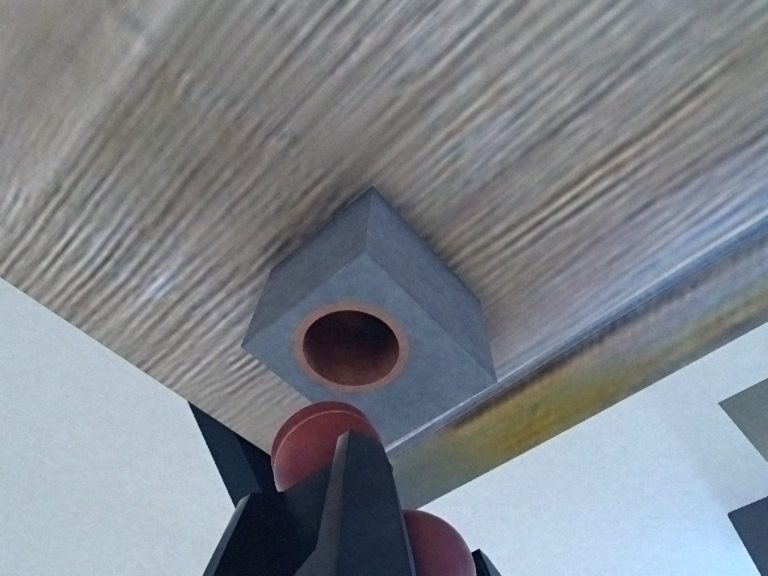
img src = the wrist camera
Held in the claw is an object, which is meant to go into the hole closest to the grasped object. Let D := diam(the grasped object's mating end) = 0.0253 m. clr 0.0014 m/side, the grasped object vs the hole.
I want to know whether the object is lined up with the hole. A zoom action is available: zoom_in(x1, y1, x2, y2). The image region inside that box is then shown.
zoom_in(170, 246, 500, 576)
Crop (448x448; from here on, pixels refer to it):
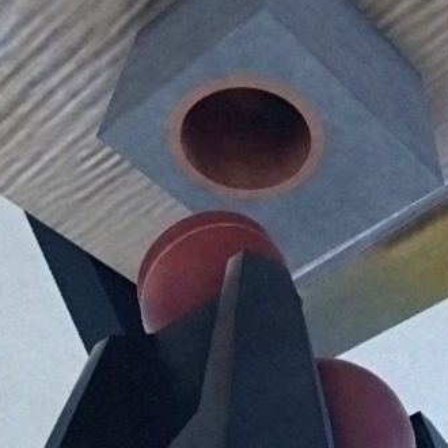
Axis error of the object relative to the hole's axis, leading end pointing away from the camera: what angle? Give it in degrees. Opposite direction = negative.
21
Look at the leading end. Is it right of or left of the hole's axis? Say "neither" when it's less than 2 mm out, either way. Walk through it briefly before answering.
Leading end at (208, 273), hole at (245, 141)
Gap along the axis ≈ 35.8 mm
Pushed straight in, it lands at (228, 142)
Its miss has a component of 16.4 px left
Scale that way ≈ 4.67 px/mm
Offset = 16.4 / 4.67 = 3.5 mm
Answer: Left
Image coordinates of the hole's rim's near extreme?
(253, 88)
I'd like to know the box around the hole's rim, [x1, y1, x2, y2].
[180, 87, 311, 189]
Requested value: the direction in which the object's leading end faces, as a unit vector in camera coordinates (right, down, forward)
[-0.33, -0.25, 0.91]
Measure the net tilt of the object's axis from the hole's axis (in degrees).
27
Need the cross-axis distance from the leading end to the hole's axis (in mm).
3.7
